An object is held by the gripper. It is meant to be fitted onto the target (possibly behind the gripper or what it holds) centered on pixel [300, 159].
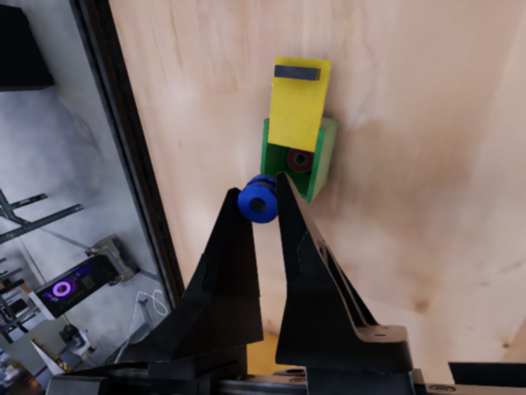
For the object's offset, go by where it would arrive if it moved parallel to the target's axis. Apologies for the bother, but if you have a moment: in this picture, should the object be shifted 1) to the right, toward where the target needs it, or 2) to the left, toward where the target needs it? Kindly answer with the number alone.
1
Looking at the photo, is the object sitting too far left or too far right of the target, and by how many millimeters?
Too far left, 3.1 mm
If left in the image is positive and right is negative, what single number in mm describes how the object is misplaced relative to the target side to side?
+3.1 mm
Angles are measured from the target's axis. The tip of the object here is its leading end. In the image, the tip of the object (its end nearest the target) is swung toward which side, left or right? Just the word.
left
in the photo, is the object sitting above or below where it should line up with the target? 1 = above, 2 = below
2
